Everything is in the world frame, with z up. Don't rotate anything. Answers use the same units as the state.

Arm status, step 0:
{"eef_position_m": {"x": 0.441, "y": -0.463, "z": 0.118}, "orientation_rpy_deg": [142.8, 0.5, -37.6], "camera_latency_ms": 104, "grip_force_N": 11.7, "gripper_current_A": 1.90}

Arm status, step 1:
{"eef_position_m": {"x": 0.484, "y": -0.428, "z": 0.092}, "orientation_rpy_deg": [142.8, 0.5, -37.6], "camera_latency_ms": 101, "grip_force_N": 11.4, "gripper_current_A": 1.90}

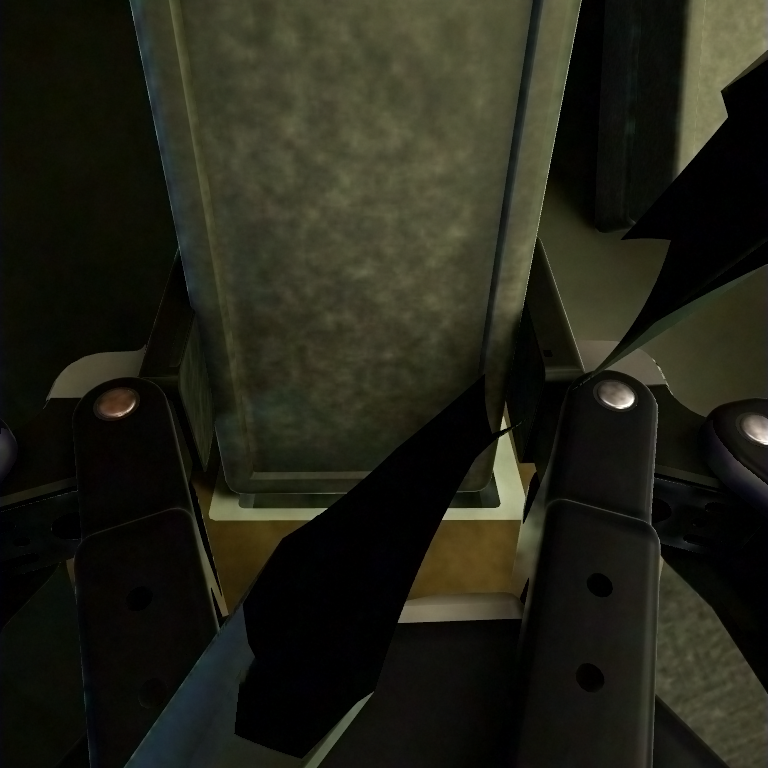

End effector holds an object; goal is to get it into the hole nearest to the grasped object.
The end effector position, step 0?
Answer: {"x": 0.441, "y": -0.463, "z": 0.118}
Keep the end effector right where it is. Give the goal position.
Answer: {"x": 0.484, "y": -0.428, "z": 0.092}
